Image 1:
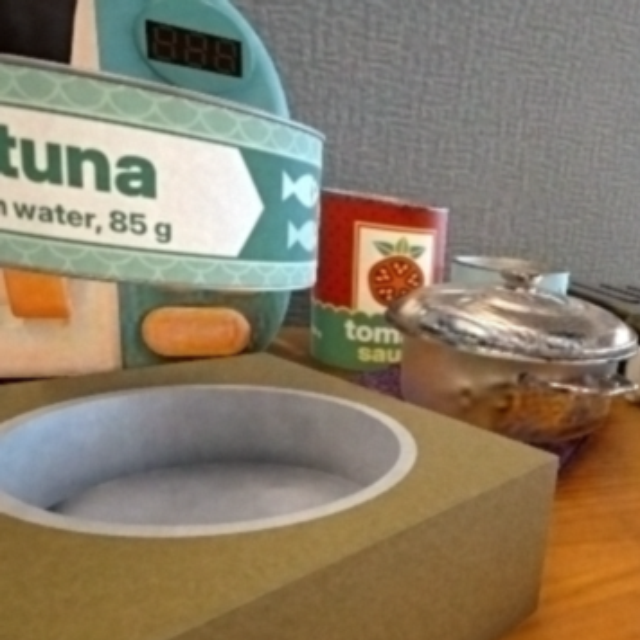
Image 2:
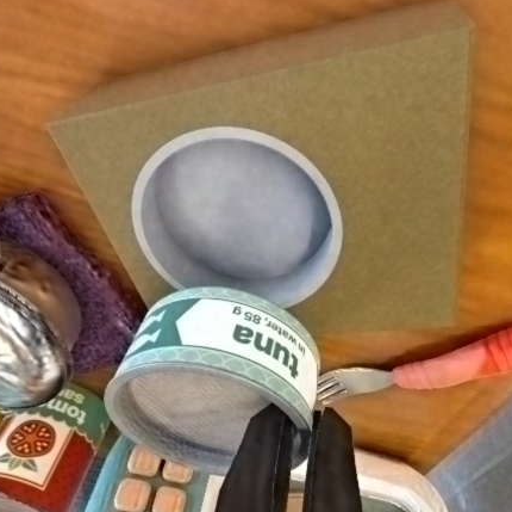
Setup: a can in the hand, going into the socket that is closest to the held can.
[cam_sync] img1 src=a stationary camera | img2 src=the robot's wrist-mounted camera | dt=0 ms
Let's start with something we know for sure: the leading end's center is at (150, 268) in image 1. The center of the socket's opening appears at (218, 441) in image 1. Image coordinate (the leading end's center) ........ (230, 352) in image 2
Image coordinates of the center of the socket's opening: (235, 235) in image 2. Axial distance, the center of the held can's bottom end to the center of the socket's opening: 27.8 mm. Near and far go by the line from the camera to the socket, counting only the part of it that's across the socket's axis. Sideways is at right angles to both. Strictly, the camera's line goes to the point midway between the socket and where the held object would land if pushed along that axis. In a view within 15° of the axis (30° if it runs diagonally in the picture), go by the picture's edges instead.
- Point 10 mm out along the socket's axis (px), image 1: (217, 392)
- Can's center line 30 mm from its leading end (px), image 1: (146, 112)
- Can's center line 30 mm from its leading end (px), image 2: (208, 426)
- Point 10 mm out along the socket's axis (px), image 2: (230, 252)
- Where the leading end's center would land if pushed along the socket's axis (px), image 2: (244, 300)
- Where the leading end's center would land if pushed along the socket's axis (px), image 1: (158, 396)
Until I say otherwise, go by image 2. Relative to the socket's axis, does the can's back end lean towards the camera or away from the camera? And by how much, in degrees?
Away, 3.3°
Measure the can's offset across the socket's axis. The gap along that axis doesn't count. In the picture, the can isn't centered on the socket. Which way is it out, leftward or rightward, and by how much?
Rightward, 9.7 mm
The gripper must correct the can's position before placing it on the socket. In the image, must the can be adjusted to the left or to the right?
To the left
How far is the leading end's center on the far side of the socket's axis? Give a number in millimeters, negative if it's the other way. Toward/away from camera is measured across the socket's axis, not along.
29.2
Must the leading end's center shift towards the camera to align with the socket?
Yes
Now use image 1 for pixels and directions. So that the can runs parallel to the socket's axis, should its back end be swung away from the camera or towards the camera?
Towards
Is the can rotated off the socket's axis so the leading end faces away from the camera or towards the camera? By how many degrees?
Towards, 3.3°
